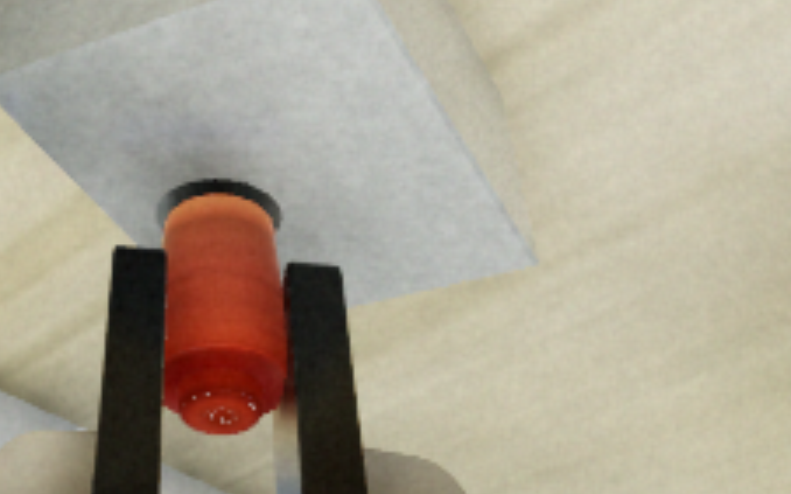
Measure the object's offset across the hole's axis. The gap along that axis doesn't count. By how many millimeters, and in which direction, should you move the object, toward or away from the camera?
5.9 mm away from the camera
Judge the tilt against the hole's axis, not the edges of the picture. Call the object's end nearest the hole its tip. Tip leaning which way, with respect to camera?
Away from the camera.
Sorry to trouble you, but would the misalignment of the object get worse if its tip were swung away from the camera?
Yes
